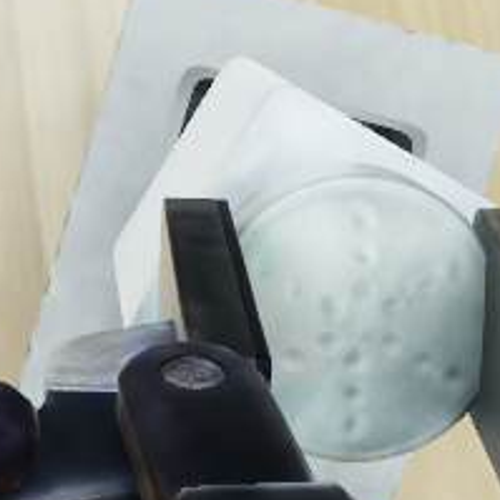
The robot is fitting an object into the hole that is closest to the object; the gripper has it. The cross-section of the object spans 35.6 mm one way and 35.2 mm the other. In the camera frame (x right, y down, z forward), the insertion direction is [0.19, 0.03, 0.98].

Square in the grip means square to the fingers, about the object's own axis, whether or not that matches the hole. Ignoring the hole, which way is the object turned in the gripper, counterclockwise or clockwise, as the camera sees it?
It's turned clockwise in the gripper.

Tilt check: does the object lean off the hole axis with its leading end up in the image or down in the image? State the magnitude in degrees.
Up, 8.4 degrees

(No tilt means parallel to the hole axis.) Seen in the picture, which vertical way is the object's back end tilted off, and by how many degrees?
Down, 8.4°

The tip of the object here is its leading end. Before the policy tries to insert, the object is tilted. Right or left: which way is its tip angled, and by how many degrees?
Left, 8.0 degrees

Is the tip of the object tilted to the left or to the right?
The tip is tilted to the left.

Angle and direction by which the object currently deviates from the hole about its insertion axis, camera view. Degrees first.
15.0° clockwise

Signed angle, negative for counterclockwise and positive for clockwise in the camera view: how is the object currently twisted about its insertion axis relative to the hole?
15.0°

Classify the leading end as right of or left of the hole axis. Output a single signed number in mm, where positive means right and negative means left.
0.5
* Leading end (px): (274, 216)
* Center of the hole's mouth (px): (272, 214)
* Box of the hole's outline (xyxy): [116, 60, 433, 373]
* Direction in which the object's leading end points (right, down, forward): [0.04, -0.11, 0.99]

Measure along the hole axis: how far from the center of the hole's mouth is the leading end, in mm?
Hard to tell from nearly end-on: roughly 0 to 23 mm. A look from the side would help.
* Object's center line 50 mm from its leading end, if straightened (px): (268, 225)
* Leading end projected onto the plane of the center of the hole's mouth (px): (275, 214)
